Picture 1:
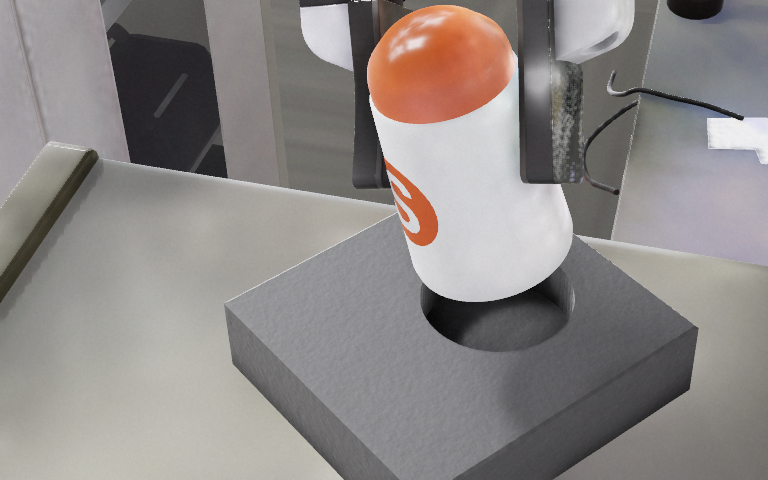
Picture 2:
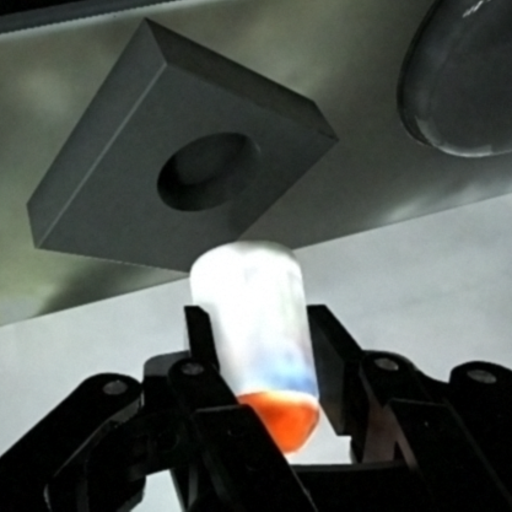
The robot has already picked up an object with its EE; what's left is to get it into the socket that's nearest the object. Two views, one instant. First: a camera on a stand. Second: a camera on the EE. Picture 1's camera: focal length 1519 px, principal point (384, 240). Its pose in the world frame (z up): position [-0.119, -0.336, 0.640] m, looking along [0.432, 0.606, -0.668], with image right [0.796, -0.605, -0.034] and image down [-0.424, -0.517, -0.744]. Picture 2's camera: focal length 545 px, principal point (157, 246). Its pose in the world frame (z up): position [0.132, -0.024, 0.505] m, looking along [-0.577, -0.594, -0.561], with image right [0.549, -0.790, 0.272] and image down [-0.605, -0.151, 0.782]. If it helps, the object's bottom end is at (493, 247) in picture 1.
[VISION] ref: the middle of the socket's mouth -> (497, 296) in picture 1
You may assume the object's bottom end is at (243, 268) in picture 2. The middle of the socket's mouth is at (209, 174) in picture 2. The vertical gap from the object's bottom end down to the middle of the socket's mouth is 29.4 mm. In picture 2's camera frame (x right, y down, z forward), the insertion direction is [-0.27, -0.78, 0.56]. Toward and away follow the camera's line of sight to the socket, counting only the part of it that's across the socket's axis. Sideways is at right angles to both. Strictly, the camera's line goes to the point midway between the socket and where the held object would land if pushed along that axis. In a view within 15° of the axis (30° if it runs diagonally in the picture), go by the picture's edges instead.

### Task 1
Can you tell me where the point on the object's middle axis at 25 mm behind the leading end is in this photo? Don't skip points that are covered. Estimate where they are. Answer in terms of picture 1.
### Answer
(466, 157)

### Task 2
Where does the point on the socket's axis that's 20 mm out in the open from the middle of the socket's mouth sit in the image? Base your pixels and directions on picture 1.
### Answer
(498, 232)

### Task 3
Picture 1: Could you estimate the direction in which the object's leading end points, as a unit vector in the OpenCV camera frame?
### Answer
[0.27, 0.74, 0.62]

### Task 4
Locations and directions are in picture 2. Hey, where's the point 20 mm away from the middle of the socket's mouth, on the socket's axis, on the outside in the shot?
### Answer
(230, 220)

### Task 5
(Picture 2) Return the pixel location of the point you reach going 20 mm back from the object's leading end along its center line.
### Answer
(251, 325)

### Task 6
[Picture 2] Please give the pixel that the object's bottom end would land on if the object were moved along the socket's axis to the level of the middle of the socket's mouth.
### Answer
(213, 202)

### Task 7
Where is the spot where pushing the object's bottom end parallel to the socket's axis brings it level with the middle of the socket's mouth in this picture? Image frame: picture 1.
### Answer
(491, 342)

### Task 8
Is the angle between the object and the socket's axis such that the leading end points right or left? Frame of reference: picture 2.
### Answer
right

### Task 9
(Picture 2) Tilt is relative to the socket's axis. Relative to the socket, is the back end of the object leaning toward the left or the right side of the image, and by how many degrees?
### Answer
Toward the left side, 13 degrees

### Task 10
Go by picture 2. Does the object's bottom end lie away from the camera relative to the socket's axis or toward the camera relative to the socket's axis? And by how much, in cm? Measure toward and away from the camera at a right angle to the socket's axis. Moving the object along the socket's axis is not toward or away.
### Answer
away, 1.5 cm
